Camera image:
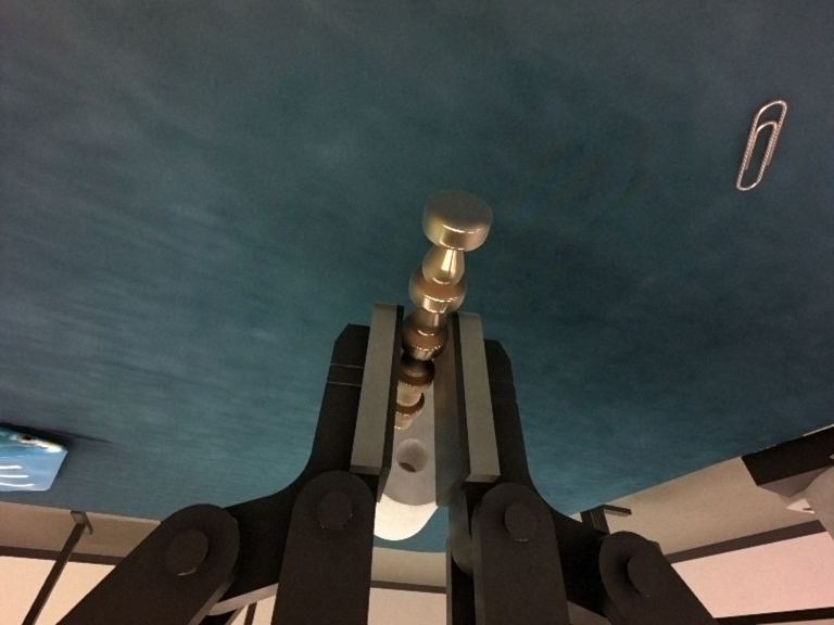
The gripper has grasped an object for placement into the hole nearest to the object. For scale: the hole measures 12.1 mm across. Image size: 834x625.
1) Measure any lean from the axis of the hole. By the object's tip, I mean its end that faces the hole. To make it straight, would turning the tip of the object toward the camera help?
Yes

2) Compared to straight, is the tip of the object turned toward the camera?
No

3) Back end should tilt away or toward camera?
away

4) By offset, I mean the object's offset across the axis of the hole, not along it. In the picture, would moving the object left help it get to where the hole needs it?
No

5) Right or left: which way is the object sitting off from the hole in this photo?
left

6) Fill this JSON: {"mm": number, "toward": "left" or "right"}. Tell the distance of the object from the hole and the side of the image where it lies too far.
{"mm": 8.3, "toward": "left"}
